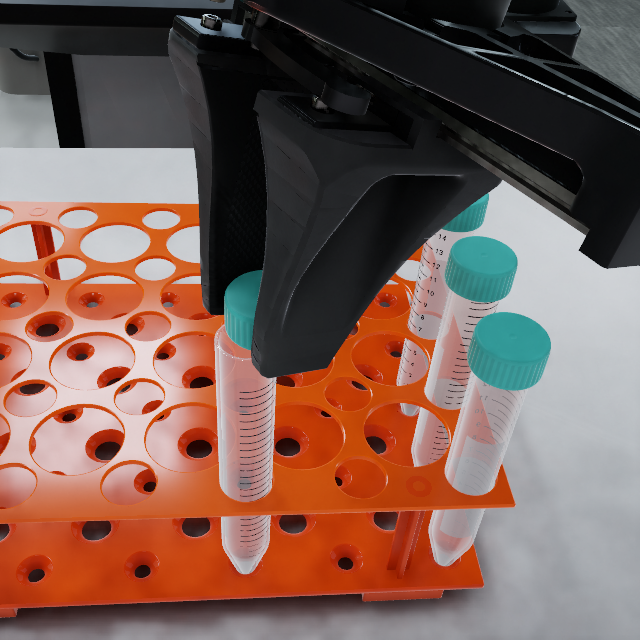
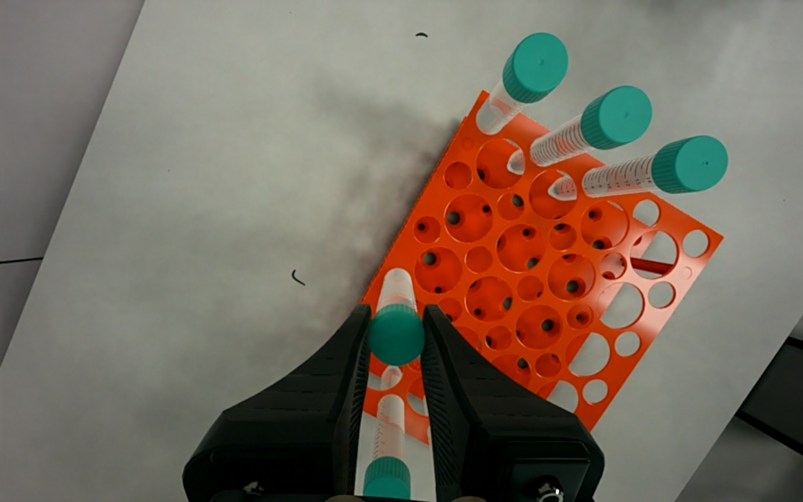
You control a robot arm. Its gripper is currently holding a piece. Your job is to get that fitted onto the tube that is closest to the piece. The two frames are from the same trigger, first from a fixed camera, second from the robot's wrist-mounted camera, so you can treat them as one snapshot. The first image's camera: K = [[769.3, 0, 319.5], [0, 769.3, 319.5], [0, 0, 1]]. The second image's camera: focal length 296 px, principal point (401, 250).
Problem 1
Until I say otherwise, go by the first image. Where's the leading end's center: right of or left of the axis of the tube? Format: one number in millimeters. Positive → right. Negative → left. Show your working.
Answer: Leading end at (265, 324), tube at (246, 338)
Gap along the axis ≈ 2.4 mm
Pushed straight on, it lands at (265, 331)
Its miss has a component of 18.9 px right
Scale that way ≈ 3.78 px/mm
Offset = 18.9 / 3.78 = 5.0 mm
Answer: 5.0

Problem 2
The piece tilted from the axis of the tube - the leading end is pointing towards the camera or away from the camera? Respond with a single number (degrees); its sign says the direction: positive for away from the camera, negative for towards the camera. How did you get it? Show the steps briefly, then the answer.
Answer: Leading end at (265, 324)
10 mm back along its center line: (265, 295)
If it were straight, that would be at (266, 295)
The difference has a component of 0.5 px towards the camera
At about 2.48 px/mm, that's 0.5 / 2.48 = 0.2 mm
Its tail end leans asin(0.2 / 10) = 1° that way, so its leading end points away from the camera
Answer: 1

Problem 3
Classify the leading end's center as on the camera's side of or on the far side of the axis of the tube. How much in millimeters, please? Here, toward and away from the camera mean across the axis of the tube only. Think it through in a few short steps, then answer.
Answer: The first image: leading end at (265, 324), tube at (246, 338)
The second image: leading end at (396, 329), tube at (396, 313)
Let g be the gap along the axis, d the offset away from the first image's camera, and s the offset to the right in the first image
s ≈ 5.0 mm
In the first image it looks 3.9 mm out along the axis: 0.73 g + 0.68 d - 0.01 s = 3.9
In the second image it looks 0.3 mm across the axis (right is positive): 0.87 d - 0.49 s = 0.3
Solving: g = 2.5 mm, d = 3.2 mm
Answer: Far side, 3.2 mm

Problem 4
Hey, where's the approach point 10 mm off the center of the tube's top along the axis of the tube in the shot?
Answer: (246, 310)

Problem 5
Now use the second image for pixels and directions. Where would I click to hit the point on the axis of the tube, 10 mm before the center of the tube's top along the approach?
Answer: (396, 321)

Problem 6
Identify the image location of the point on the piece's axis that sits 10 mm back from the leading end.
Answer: (396, 338)

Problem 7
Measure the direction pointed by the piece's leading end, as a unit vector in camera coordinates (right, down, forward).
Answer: [-0.01, -0.07, 1.00]

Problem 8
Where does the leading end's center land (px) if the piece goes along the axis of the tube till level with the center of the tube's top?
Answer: (396, 327)

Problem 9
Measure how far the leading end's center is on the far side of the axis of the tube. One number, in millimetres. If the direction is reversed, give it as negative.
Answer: 5.9

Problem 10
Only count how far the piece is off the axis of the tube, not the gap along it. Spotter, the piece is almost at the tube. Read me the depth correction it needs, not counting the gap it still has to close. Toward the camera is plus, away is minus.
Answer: +5.9 mm
